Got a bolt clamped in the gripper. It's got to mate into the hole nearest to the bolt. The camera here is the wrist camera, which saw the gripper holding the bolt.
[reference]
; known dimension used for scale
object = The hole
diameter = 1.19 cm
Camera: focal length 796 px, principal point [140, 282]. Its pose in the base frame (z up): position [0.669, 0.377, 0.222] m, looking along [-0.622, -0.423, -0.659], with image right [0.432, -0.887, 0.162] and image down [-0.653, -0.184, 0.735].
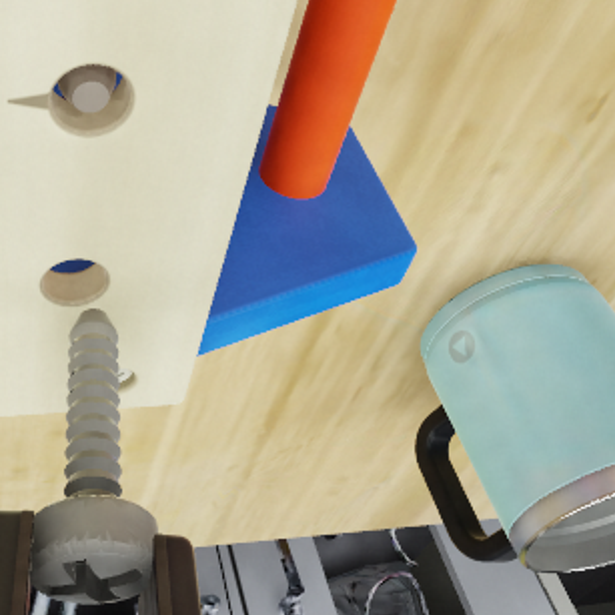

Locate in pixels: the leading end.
[93, 318]
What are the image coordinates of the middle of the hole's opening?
[75, 283]
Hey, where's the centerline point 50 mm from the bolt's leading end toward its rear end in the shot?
[92, 582]
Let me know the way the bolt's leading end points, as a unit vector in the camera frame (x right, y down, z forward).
[-0.04, -0.72, 0.69]
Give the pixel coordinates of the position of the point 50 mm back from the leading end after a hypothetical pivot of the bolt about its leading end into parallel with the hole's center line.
[136, 582]
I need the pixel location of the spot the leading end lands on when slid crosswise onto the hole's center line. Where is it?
[78, 305]
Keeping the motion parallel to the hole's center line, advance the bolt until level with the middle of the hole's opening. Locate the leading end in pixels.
[90, 297]
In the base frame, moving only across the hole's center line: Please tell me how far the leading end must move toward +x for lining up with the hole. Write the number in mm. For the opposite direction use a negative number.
+3
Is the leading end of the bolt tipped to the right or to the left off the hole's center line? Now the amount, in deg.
Right, 7°
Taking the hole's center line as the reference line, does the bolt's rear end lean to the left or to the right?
Left
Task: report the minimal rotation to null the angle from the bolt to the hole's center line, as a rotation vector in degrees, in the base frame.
[7, 2, 0]
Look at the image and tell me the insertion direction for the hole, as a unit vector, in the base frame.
[0.00, 0.00, -1.00]
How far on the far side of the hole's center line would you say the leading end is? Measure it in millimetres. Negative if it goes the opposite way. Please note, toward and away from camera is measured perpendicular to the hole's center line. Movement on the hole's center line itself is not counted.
+4
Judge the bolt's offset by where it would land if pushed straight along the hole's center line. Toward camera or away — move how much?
4 mm toward the camera.
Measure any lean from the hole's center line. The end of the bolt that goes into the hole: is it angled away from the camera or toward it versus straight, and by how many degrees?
Away from the camera, 2°
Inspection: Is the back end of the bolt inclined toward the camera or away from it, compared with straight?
The back end is inclined 2° toward the camera.
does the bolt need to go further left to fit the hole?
yes
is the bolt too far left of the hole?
no
